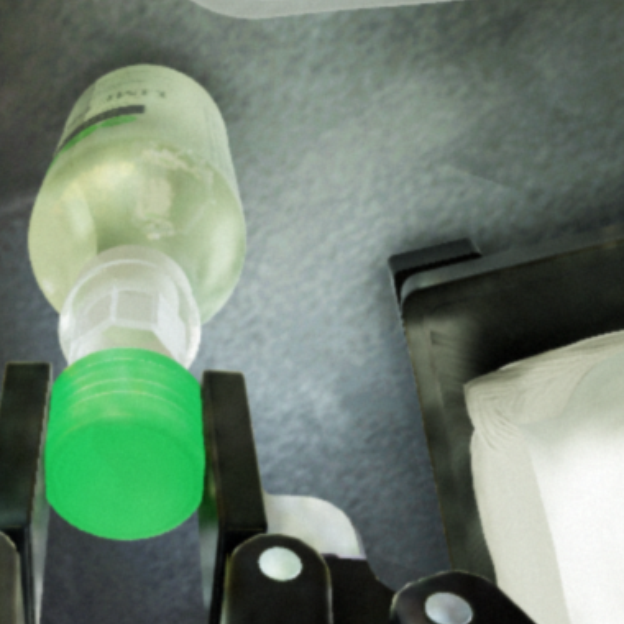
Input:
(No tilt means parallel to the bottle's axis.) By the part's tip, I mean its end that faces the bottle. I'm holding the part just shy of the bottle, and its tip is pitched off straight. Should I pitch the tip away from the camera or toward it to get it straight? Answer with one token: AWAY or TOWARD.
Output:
AWAY
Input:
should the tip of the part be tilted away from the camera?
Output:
yes
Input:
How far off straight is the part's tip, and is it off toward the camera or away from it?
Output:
10°, toward the camera
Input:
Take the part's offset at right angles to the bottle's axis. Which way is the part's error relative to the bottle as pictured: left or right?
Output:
Right
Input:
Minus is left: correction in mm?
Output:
-0.7 mm
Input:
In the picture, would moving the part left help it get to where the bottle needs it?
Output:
Yes
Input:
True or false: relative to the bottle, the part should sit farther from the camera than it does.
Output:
False
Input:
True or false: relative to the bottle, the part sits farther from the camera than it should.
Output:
True
